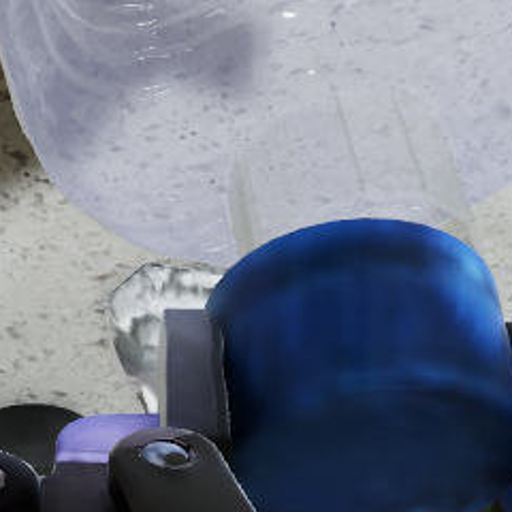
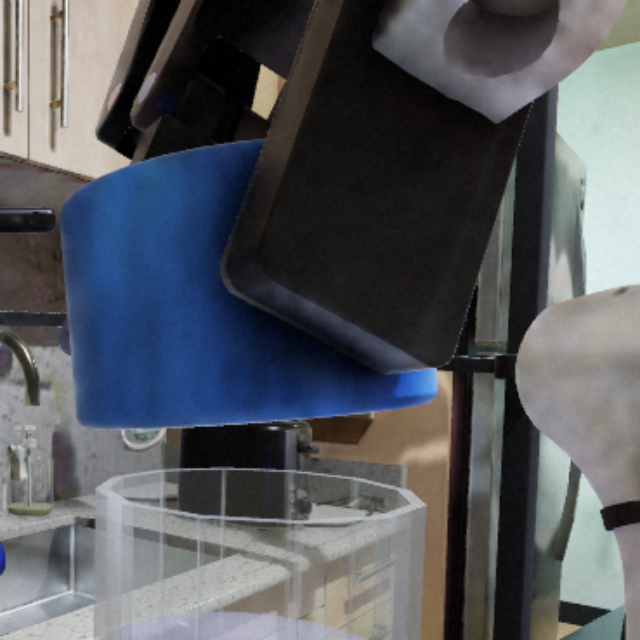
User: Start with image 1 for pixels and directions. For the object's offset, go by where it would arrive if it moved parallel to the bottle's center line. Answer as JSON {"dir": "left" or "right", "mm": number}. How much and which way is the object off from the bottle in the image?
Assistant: {"dir": "left", "mm": 4}
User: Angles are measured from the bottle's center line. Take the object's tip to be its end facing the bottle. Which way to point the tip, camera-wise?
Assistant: Away from the camera.
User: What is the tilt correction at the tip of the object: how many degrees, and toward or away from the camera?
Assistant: 3° away from the camera
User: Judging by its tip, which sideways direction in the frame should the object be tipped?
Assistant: Left
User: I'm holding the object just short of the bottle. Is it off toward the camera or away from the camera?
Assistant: It's off toward the camera.
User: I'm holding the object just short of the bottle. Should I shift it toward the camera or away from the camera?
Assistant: I should shift it away from the camera.
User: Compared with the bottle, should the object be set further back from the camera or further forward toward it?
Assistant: Further back
